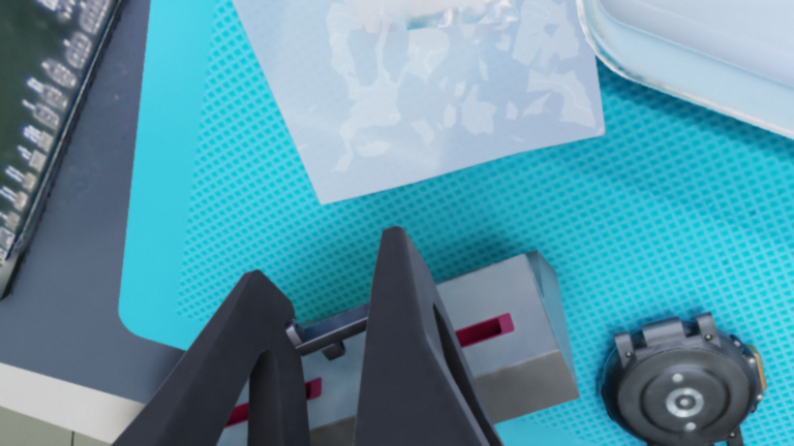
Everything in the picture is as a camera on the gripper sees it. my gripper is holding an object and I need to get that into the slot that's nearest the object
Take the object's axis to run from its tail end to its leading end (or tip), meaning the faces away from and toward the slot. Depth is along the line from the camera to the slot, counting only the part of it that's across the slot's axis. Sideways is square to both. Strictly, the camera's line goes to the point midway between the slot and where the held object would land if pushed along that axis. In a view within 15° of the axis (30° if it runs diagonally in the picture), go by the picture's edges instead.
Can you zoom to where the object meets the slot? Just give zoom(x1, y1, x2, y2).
zoom(230, 106, 570, 446)
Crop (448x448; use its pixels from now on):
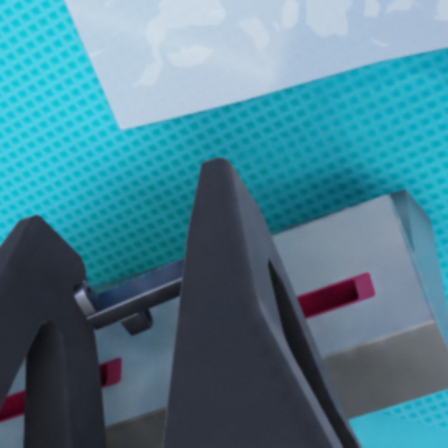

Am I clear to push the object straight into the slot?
No. Roll the object 3° clockwise, as seen from its tail end. Shift the object 12.7 mm right and 8.7 mm away from the camera. Then push it straight in.

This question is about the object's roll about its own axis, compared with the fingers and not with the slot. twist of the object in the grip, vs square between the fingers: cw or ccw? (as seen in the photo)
ccw

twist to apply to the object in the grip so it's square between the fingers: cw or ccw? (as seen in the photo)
cw
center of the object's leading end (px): (189, 308)
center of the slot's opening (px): (284, 313)
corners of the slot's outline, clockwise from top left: (213, 327), (353, 278), (359, 299), (215, 347)
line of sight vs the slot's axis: 43°
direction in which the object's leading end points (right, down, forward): [0.41, 0.71, 0.57]
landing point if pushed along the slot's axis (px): (243, 386)
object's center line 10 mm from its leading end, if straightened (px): (161, 267)
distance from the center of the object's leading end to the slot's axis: 15.4 mm
